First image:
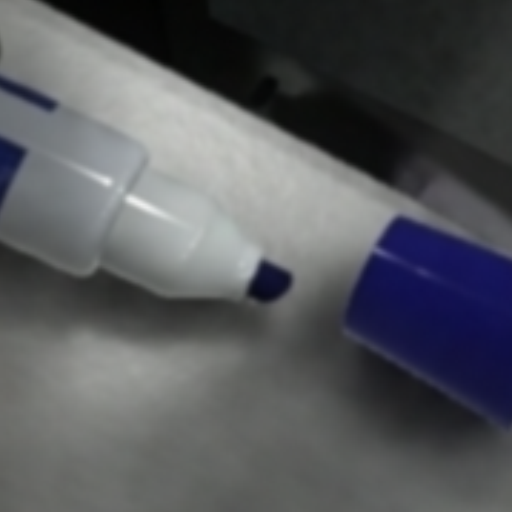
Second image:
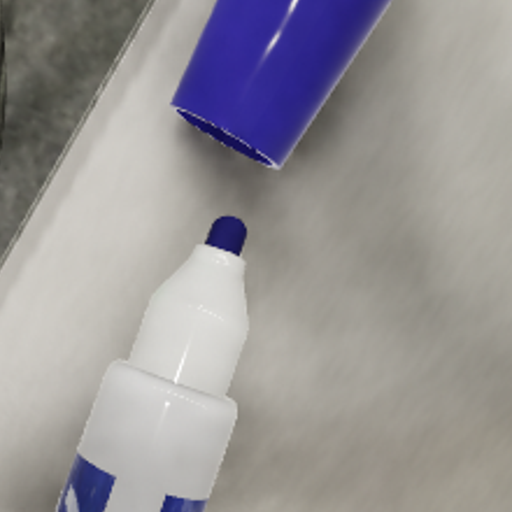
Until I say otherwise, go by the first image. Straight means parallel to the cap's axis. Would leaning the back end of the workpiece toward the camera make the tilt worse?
Yes
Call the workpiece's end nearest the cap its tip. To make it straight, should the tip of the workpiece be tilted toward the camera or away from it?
The tip should be tilted 16° toward the camera.
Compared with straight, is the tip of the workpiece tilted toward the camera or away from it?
The tip is tilted 16° away from the camera.
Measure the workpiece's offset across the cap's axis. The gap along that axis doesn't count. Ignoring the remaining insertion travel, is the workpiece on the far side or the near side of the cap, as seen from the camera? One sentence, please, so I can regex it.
It is on the near side.
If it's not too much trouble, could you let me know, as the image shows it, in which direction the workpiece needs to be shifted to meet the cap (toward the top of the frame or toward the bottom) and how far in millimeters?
Toward the top of the frame, 6.0 mm
